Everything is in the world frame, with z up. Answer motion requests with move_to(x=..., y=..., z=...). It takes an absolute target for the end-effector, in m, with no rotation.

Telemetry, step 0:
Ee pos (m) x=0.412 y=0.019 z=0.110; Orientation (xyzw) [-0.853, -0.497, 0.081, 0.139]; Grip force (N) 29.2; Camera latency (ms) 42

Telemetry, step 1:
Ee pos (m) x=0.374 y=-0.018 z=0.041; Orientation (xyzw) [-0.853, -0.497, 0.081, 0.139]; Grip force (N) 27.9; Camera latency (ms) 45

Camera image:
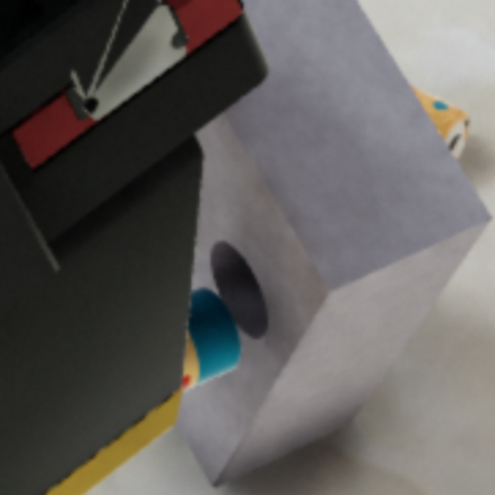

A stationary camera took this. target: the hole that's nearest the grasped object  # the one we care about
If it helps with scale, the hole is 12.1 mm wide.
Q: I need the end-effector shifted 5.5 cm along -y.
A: move_to(x=0.374, y=-0.073, z=0.041)
